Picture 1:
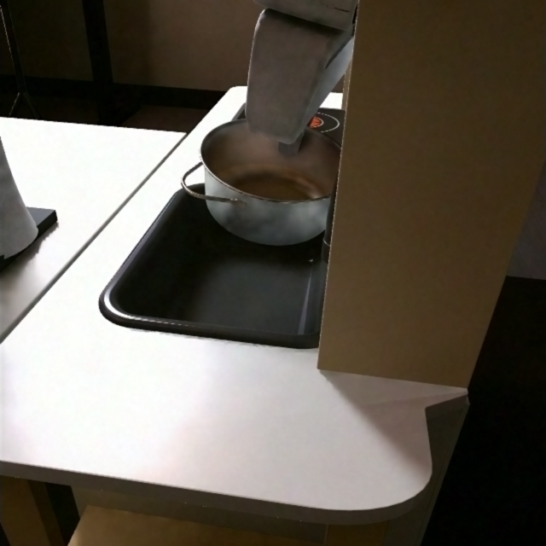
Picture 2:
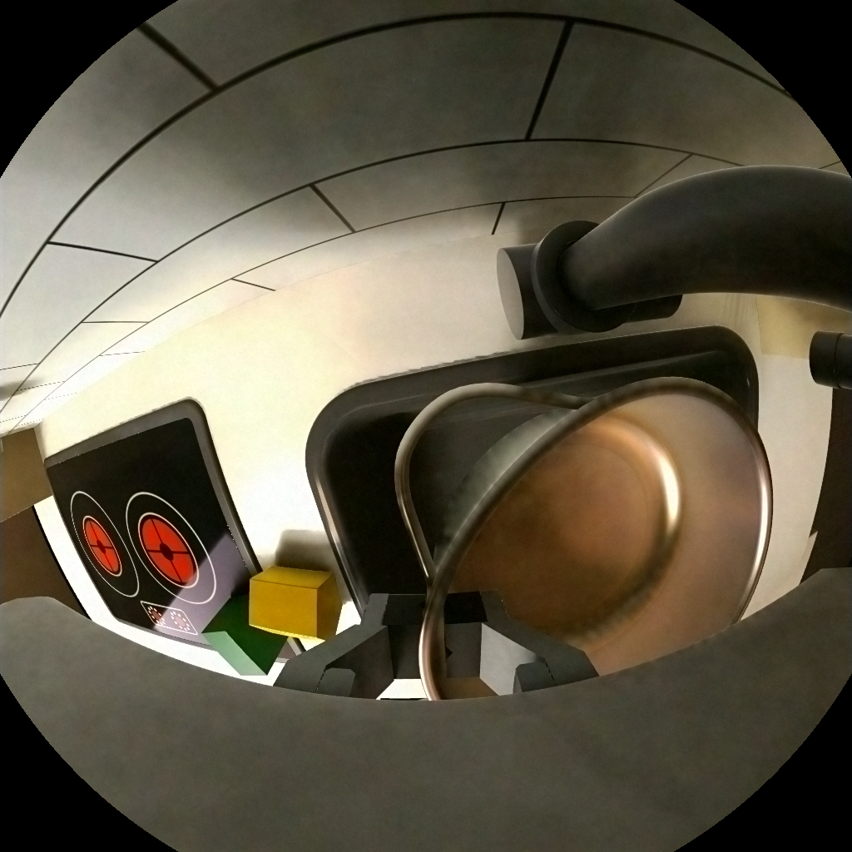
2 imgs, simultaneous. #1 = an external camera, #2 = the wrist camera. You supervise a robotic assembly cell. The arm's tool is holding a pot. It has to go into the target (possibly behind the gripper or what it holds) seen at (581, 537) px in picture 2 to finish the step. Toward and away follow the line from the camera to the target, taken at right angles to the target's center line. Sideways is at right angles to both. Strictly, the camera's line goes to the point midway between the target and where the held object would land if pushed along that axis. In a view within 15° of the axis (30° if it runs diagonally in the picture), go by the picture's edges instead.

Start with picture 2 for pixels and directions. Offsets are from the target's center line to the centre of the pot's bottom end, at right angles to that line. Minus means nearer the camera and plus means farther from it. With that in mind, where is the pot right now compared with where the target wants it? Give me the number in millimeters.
-22 mm
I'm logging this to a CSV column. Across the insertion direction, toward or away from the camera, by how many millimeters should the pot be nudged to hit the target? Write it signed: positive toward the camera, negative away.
-22
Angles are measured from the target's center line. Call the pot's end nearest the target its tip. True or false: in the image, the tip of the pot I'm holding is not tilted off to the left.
False
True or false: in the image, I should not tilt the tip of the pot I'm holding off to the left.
True
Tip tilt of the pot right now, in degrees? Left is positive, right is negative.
+12°
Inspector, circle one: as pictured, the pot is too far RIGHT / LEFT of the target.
Left
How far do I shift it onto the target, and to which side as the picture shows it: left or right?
6 mm to the right
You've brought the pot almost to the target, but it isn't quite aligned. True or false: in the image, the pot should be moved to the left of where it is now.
False
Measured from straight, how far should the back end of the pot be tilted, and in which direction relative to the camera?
3°, away from the camera
